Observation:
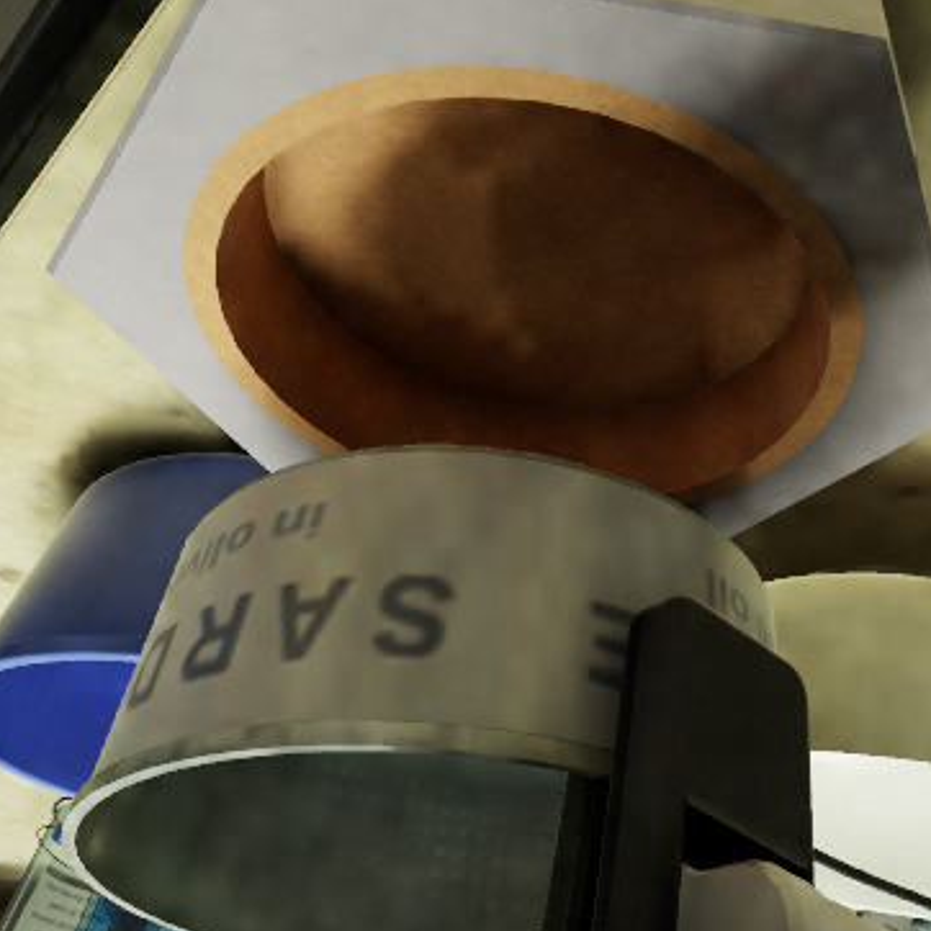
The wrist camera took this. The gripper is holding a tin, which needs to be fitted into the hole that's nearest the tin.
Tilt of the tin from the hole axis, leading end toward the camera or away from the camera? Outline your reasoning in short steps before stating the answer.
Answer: Leading end at [484, 615]
30 mm back along its center line: [448, 846]
If it were straight, that would be at [442, 850]
The difference has a component of 3.9 px toward the camera
At about 2.27 px/mm, that's 3.9 / 2.27 = 1.7 mm
Its rear end leans asin(1.7 / 30) = 3° that way, so its leading end points away from the camera
Answer: Away
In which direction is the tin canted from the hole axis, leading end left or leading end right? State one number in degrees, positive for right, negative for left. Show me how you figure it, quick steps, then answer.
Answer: Leading end at [484, 615]
30 mm back along its center line: [448, 846]
If it were straight, that would be at [442, 850]
The difference has a component of 5.5 px right
At about 8.34 px/mm, that's 5.5 / 8.34 = 0.7 mm
Its rear end leans asin(0.7 / 30) = 1° that way, so its leading end points left
Answer: -1
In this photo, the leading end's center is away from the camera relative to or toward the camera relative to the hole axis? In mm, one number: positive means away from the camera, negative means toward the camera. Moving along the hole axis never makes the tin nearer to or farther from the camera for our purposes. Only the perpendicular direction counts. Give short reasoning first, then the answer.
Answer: Leading end at [484, 615], hole at [526, 344]
Gap along the axis ≈ 25.7 mm
Pushed straight in, it lands at [511, 462]
Its miss has a component of 117.6 px away from the camera
Scale that way ≈ 3.97 px/mm
Offset = 117.6 / 3.97 = 29.6 mm
Answer: +29.6
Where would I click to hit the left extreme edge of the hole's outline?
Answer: [216, 291]
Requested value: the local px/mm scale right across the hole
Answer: 7.3
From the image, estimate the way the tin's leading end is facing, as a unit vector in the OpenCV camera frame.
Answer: [0.02, -0.68, 0.73]
